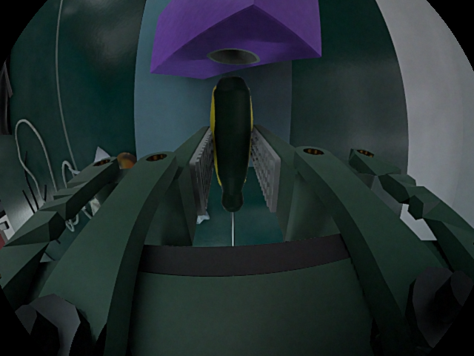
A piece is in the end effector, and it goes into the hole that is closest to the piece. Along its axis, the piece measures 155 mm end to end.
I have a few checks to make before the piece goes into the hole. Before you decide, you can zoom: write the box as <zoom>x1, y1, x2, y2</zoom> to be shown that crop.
<zoom>130, 40, 320, 230</zoom>
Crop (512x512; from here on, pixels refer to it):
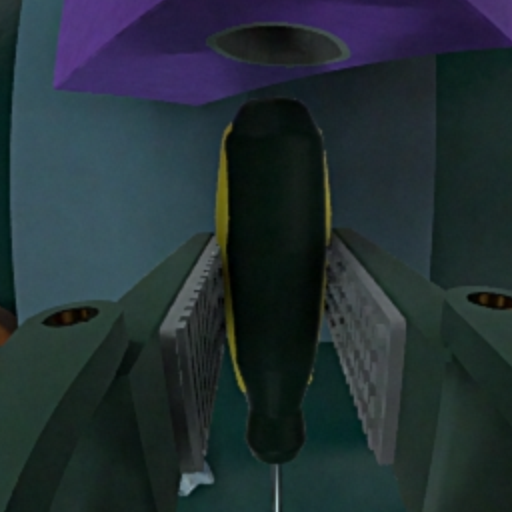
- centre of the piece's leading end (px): (273, 97)
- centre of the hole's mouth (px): (279, 47)
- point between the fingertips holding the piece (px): (274, 277)
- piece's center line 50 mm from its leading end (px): (273, 306)
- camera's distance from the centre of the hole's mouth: 11.8 cm
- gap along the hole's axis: 1.25 cm
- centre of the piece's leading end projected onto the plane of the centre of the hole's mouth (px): (276, 47)

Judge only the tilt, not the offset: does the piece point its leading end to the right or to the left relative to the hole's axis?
left

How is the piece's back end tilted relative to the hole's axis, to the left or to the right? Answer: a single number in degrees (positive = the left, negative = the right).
-3

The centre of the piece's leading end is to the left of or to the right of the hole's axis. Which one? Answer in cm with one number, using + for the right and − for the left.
-0.05

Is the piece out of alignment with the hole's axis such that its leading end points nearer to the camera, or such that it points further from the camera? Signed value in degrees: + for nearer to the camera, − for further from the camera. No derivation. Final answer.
5

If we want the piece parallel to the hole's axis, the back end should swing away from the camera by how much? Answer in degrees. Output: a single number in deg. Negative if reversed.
-5
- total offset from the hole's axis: 0.08 cm
